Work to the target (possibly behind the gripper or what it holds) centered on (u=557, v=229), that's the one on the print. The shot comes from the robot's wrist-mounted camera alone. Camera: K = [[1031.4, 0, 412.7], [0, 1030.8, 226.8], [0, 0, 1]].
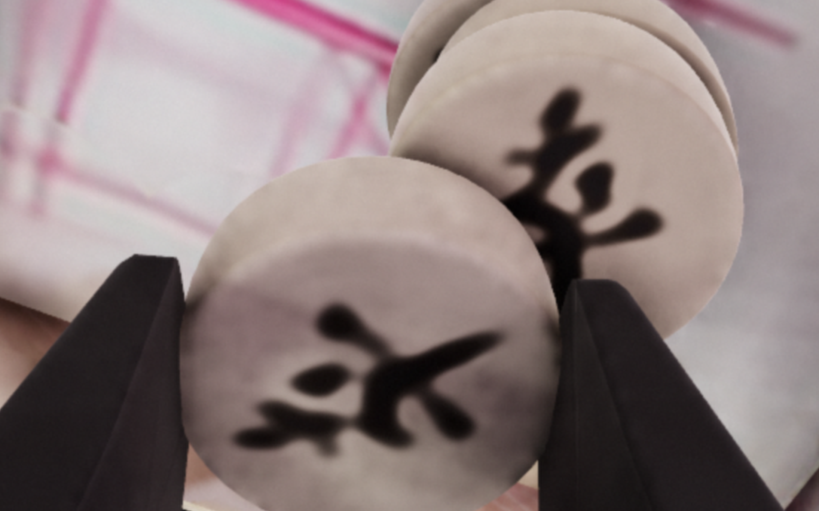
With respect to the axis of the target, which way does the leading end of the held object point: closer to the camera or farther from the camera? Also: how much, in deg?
0°

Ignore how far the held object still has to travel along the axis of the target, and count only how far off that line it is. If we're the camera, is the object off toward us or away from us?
away from us

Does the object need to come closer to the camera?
Yes.

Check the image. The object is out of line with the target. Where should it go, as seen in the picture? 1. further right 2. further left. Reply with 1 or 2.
1

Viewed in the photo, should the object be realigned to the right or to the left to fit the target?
Right
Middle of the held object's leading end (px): (372, 308)
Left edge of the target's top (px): (376, 208)
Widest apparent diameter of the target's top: 369 px
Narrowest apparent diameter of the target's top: 316 px
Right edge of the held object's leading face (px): (547, 316)
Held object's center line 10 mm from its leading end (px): (370, 395)
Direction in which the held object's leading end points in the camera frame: [-0.02, -0.51, 0.86]
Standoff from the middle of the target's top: 2.2 mm
